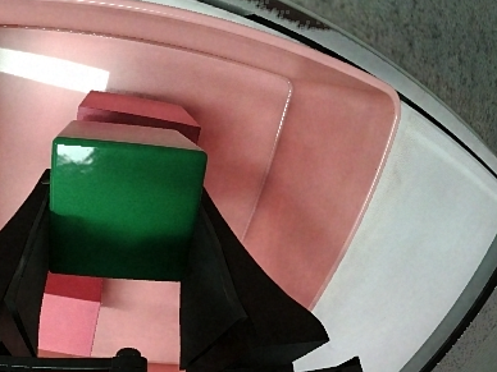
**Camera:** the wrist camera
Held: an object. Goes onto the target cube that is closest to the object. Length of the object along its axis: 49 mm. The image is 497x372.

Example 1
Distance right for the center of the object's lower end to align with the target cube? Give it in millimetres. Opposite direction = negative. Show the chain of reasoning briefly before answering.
Leading end at (119, 176), target cube at (129, 173)
Gap along the axis ≈ 12.1 mm
Pushed straight on, it lands at (119, 167)
Its miss has a component of 10.0 px left
Scale that way ≈ 2.02 px/mm
Offset = 10.0 / 2.02 = 5.0 mm
Final answer: +5.0
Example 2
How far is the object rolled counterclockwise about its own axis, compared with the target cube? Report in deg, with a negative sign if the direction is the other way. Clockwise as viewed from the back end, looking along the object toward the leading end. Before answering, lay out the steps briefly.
Across its leading end, its midline runs from (66, 171) to (171, 181)
Matched to the target cube, that would run from (67, 168) to (170, 184)
So it's rolled about 4° counterclockwise
Final answer: +4
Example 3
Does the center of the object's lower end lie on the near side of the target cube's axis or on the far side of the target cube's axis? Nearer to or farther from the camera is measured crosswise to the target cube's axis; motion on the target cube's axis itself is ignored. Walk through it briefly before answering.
Leading end at (119, 176), target cube at (129, 173)
Gap along the axis ≈ 12.1 mm
Pushed straight on, it lands at (119, 167)
Its miss has a component of 6.2 px to the near side
Scale that way ≈ 1.88 px/mm
Offset = 6.2 / 1.88 = 3.3 mm
Final answer: Near side
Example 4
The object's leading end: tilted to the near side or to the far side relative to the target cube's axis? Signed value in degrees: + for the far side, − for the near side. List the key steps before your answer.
If it were straight, the object would be seen about 22° from end-on
It's seen about 16° from end-on
Its back end leans 22 - 16 = 6° to the near side, so its leading end points to the far side
Final answer: +6
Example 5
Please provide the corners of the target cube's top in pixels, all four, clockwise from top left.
(77, 104), (202, 126), (173, 232), (64, 215)
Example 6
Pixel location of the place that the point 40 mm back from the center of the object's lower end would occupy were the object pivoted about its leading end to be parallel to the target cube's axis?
(119, 218)
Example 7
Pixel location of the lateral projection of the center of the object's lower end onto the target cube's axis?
(130, 182)
